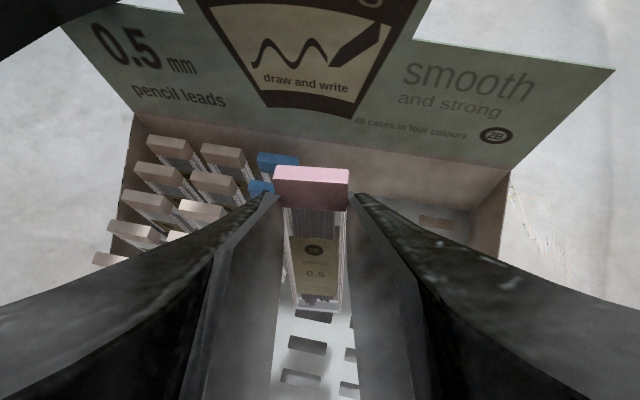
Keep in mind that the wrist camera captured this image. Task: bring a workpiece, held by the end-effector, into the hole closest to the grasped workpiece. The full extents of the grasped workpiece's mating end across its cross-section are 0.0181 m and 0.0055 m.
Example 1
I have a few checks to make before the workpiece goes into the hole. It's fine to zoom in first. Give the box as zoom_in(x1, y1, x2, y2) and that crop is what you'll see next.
zoom_in(200, 170, 400, 370)
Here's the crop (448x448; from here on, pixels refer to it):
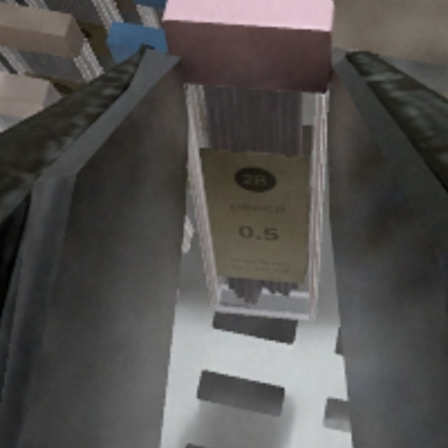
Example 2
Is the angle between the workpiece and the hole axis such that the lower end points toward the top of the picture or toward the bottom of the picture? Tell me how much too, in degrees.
17 degrees down
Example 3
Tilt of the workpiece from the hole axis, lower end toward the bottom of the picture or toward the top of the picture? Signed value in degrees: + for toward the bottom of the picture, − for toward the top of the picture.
17
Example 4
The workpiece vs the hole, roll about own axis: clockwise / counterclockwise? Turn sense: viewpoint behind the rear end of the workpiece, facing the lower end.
counterclockwise
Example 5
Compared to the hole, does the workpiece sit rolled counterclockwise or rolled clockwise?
counterclockwise
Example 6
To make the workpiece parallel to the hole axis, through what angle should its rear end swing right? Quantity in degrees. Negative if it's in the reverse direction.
-1
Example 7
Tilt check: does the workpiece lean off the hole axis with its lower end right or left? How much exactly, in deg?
1 degree left
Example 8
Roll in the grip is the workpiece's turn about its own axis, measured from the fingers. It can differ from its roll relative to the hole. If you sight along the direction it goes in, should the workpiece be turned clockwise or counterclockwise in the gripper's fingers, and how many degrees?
Counterclockwise, 7 degrees
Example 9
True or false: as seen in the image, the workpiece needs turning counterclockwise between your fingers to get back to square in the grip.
True
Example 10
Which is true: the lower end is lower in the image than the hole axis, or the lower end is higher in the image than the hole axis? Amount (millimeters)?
0.3 mm lower
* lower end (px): [264, 303]
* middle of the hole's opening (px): [255, 322]
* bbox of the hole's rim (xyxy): [210, 299, 299, 345]
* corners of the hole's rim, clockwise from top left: [217, 299], [299, 316], [293, 345], [210, 328]
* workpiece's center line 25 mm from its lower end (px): [261, 232]
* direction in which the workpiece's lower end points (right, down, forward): [0.02, 0.65, 0.76]
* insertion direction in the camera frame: [0.04, 0.40, 0.92]
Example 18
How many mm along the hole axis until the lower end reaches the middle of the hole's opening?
Hard to tell from nearly end-on: roughly 21 to 40 mm. A look from the side would help.
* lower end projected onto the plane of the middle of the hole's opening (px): [271, 323]
